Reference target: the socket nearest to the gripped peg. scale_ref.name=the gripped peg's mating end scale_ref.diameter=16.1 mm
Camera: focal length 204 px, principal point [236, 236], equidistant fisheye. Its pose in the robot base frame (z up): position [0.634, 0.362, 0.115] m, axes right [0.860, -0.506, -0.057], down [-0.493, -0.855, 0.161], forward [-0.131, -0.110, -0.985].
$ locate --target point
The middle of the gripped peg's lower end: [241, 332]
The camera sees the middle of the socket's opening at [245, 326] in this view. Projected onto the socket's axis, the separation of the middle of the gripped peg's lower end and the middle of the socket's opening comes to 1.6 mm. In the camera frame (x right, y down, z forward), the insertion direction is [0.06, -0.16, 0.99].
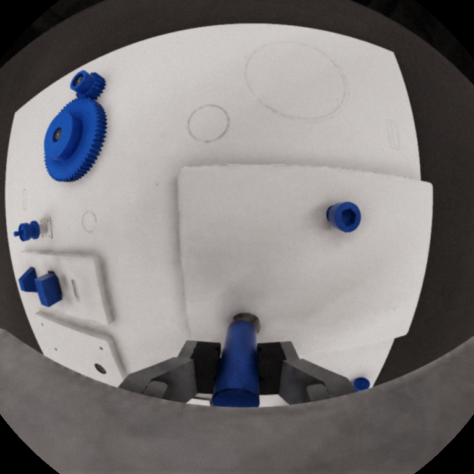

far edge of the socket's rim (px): [244, 338]
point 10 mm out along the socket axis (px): [244, 337]
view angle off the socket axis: 34°
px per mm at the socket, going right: 1.9
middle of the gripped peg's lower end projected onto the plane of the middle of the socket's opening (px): [241, 330]
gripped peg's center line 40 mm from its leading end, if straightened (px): [237, 390]
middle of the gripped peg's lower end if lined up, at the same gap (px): [245, 327]

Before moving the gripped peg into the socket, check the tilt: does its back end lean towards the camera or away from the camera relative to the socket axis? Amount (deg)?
towards, 5°

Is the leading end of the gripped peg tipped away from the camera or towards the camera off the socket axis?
away

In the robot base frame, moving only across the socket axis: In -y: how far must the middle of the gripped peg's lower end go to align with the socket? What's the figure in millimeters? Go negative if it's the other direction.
-2

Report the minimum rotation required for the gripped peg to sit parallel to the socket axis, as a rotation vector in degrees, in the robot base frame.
[4, -3, 0]

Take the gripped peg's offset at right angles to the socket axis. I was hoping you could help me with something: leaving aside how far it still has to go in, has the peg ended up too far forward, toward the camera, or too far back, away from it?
back

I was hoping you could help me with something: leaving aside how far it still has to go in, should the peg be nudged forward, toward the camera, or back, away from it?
forward

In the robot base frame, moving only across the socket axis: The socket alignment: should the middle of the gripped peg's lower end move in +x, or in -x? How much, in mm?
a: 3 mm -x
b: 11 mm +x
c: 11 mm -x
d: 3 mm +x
d

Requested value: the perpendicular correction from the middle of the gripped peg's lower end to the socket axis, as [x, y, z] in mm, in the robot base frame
[3.3, 1.9, 0.0]
